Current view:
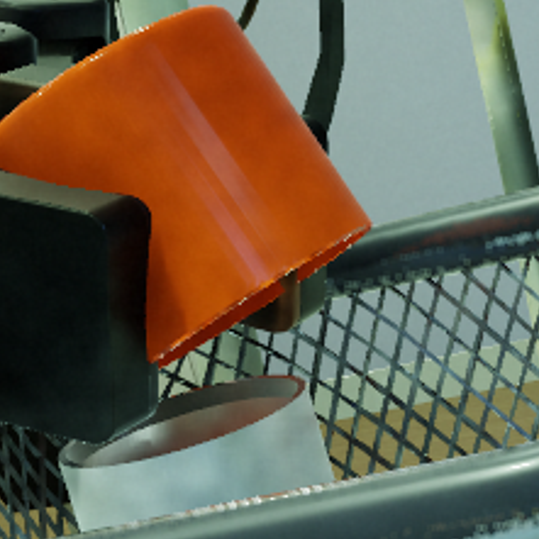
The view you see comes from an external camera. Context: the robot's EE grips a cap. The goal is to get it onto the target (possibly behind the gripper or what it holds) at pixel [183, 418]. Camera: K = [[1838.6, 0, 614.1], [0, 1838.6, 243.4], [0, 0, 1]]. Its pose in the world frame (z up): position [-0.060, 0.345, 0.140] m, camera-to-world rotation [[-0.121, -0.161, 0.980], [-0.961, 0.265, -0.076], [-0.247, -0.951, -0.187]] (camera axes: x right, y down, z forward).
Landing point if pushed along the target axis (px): [277, 388]
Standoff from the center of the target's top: 8 mm
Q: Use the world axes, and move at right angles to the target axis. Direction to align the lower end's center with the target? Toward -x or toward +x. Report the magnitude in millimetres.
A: -x, 2 mm
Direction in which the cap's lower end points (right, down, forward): [0.55, 0.83, 0.02]
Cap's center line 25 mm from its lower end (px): [104, 81]
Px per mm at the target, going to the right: 11.0
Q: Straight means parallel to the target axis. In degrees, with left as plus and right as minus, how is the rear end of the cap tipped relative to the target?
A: +16°
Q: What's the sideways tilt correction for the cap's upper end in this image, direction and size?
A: Right, 16°
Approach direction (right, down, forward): [0.25, 0.95, 0.19]
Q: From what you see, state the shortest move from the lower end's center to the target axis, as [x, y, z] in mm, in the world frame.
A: [-1.5, 9.0, 0.0]
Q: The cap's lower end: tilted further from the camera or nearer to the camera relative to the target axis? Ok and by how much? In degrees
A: Nearer, 13°
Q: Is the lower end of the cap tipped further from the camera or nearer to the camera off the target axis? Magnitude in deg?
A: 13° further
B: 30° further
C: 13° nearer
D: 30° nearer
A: C
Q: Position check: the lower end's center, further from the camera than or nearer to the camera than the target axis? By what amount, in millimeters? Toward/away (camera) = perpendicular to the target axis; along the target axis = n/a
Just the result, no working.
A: 0 mm
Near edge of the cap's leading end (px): [244, 299]
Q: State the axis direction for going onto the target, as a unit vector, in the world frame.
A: [0.00, 0.00, -1.00]
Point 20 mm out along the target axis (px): [119, 214]
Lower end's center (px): [252, 304]
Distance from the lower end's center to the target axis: 9 mm
